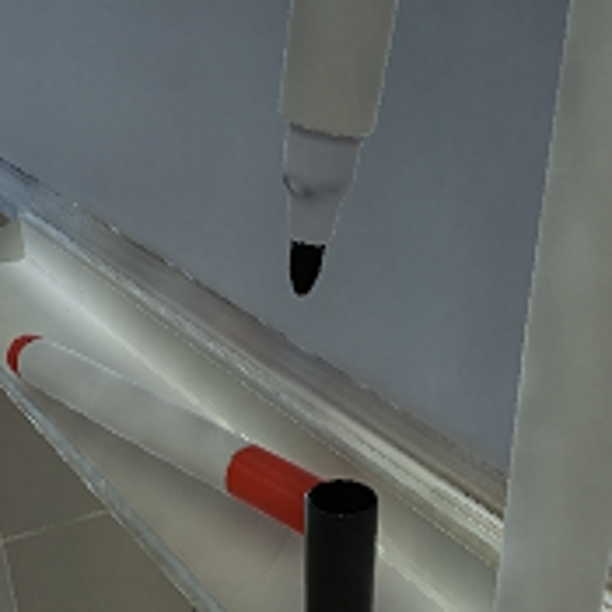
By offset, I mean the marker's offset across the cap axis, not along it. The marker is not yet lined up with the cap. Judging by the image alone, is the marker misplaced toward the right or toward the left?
Toward the left
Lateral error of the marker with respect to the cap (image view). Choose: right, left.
Left
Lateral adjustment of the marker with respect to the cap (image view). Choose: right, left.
Right
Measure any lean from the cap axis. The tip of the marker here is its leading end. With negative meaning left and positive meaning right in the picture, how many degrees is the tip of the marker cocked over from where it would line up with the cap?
-10°
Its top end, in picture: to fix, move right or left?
left
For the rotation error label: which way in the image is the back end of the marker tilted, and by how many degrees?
Right, 10°
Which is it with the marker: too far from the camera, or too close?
Too close to the camera, 4.4 mm.
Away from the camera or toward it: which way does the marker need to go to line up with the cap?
away
